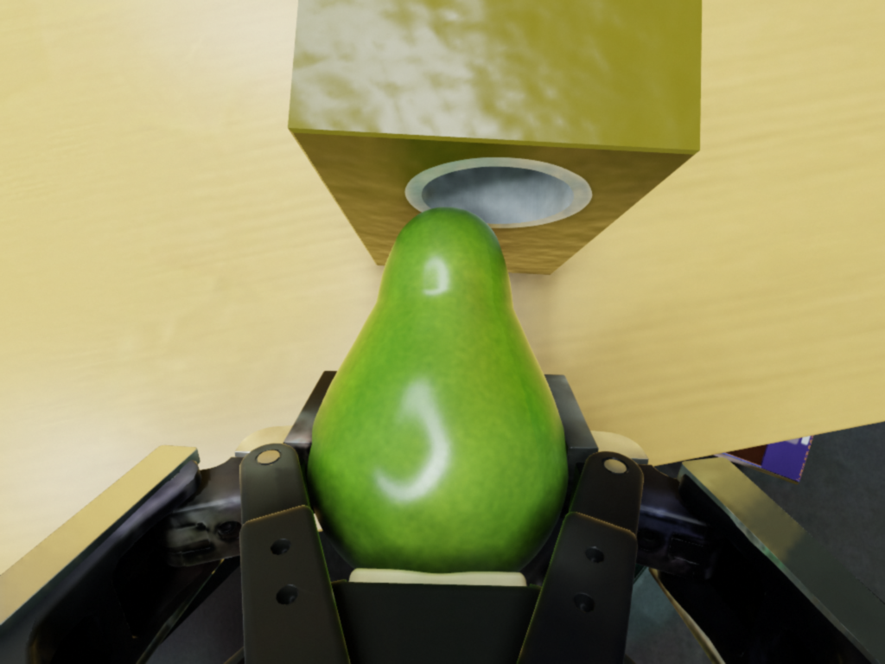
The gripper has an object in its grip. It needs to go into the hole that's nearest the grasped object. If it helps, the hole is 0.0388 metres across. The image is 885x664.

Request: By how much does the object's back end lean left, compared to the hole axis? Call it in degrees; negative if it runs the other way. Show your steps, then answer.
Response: Leading end at (448, 212)
50 mm back along its center line: (440, 391)
If it were straight, that would be at (438, 390)
The difference has a component of 2.3 px right
At about 3.66 px/mm, that's 2.3 / 3.66 = 0.6 mm
Its back end leans asin(0.6 / 50) = 1° that way, so its leading end points left
Answer: -1
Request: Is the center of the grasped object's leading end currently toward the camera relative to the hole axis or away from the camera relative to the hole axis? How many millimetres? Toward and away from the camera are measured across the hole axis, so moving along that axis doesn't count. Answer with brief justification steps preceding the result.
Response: Leading end at (448, 212), hole at (496, 199)
Gap along the axis ≈ 0.4 mm
Pushed straight in, it lands at (448, 210)
Its miss has a component of 12.8 px away from the camera
Scale that way ≈ 1.32 px/mm
Offset = 12.8 / 1.32 = 9.7 mm
Answer: away, 9.7 mm
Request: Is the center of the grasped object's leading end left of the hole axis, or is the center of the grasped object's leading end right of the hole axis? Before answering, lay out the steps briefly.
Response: Leading end at (448, 212), hole at (496, 199)
Gap along the axis ≈ 0.4 mm
Pushed straight in, it lands at (448, 210)
Its miss has a component of 46.6 px left
Scale that way ≈ 3.7 px/mm
Offset = 46.6 / 3.7 = 12.6 mm
Answer: left
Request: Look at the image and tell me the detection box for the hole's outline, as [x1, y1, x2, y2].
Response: [421, 166, 574, 223]
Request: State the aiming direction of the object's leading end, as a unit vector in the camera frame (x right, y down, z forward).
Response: [0.04, -0.99, 0.09]
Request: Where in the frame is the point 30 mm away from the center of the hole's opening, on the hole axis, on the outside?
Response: (490, 314)
